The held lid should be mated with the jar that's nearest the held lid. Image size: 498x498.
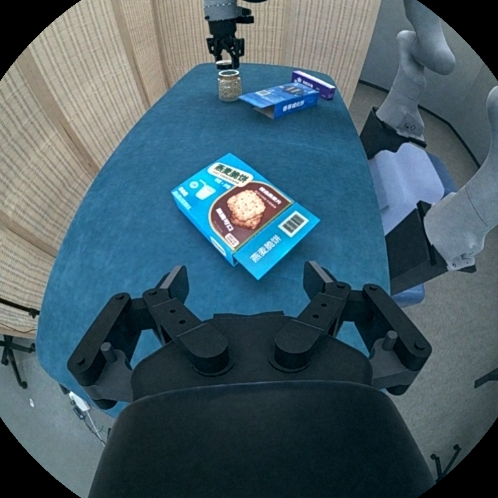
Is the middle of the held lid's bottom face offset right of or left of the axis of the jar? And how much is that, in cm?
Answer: Hard to tell from this view: somewhere between 0.70 cm left and 0.60 cm right. I'd look again from closer, or from another side.

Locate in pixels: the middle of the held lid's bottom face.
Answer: [226, 67]

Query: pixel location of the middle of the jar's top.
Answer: [228, 72]

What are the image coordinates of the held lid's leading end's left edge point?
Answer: [216, 68]

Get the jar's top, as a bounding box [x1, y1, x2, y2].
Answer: [218, 70, 238, 75]

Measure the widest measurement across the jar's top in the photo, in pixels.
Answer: 20 px

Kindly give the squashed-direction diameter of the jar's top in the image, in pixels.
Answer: 5 px

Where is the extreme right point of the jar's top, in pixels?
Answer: [238, 72]

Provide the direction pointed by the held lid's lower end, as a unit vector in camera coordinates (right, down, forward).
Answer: [-0.02, 0.41, 0.91]

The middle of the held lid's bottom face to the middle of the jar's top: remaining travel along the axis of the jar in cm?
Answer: Unclear from this far: about 0.00 to 6.00 cm. A closer look would settle it.

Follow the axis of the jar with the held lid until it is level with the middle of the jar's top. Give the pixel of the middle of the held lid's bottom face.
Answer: [227, 73]

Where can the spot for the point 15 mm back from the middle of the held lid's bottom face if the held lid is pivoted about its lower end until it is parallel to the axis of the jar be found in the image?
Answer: [226, 63]
